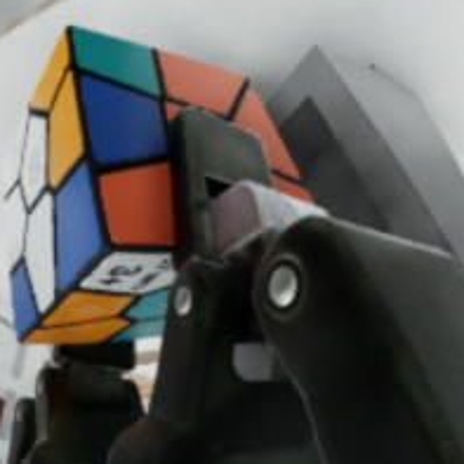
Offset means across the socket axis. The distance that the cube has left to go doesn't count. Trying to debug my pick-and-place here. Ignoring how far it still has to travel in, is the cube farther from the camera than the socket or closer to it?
Farther
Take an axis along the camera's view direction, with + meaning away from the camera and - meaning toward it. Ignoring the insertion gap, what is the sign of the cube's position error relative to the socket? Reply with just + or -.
+
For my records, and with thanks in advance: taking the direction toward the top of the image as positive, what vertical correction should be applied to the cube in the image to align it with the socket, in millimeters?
-6.2 mm
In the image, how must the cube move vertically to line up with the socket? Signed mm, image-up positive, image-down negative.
-6.2 mm
